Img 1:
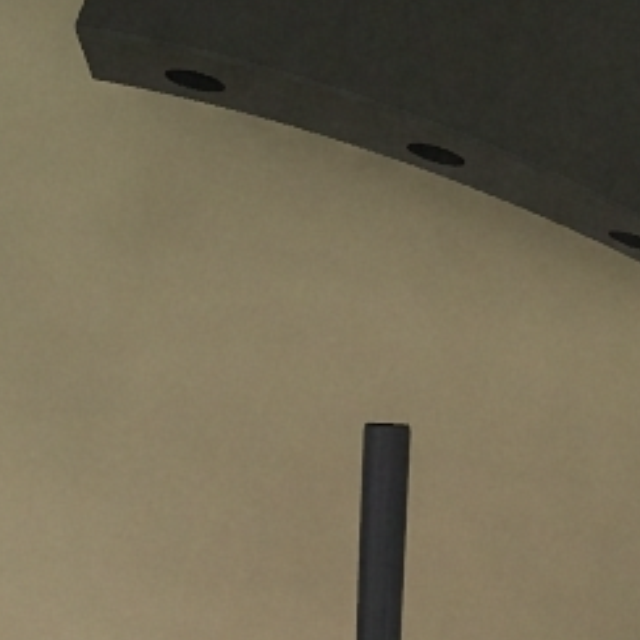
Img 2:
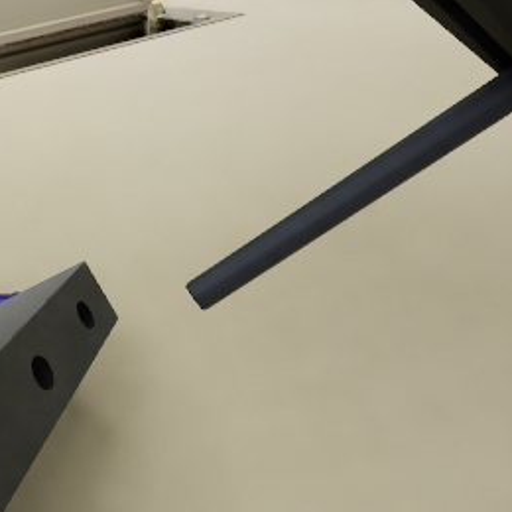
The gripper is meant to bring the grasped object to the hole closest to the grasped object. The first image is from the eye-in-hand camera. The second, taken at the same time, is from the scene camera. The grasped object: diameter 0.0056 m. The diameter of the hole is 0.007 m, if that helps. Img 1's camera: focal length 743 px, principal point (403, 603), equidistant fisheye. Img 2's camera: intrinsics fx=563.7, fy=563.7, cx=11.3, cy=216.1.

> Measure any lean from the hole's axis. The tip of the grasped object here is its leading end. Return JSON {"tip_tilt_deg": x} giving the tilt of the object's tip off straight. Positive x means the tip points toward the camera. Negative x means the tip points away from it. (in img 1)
{"tip_tilt_deg": -4}

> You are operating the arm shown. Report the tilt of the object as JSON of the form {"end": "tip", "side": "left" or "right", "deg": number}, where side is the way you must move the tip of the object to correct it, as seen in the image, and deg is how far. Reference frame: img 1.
{"end": "tip", "side": "right", "deg": 14}

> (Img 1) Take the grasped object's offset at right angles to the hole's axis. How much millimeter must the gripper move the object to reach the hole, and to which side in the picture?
3.9 mm to the left

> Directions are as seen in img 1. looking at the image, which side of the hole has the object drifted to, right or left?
right
